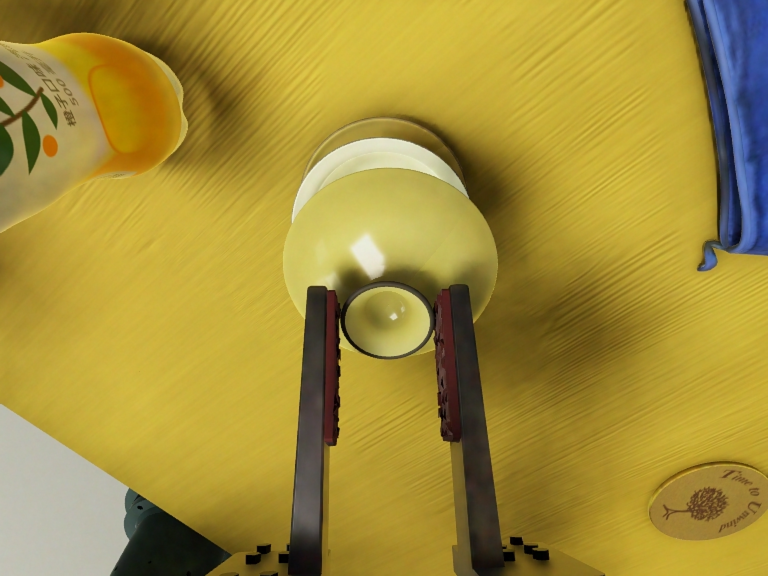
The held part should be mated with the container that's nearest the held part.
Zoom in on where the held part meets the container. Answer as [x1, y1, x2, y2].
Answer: [200, 30, 610, 440]
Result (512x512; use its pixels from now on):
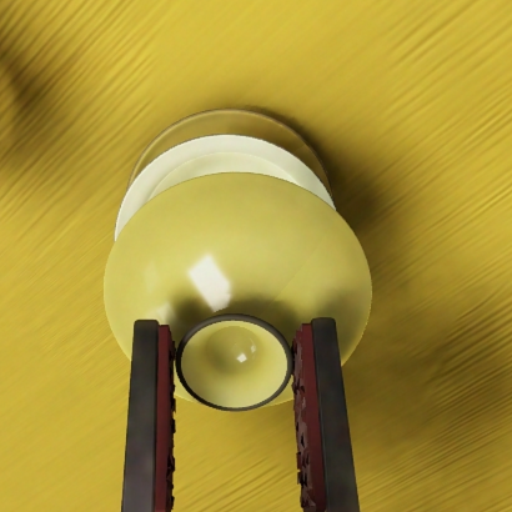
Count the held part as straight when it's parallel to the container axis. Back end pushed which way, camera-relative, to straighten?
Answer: Toward the camera.
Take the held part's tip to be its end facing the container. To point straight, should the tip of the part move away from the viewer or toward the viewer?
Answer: away
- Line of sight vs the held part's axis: 29°
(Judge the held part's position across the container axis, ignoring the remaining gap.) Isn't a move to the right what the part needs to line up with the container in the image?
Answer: No
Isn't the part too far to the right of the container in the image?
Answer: Yes
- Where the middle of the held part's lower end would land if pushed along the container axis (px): (241, 230)
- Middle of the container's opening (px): (227, 252)
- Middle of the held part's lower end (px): (236, 302)
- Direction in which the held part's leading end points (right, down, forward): [0.03, -0.51, 0.86]
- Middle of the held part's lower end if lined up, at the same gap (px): (218, 331)
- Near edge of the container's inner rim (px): (238, 138)
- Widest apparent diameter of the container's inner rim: 220 px
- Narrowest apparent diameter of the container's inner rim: 207 px
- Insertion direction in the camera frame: [0.04, -0.46, 0.89]
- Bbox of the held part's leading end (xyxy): [104, 171, 370, 405]
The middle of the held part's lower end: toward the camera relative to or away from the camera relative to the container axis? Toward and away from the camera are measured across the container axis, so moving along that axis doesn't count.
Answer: Toward
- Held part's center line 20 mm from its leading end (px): (235, 340)
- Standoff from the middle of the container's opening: 65.5 mm
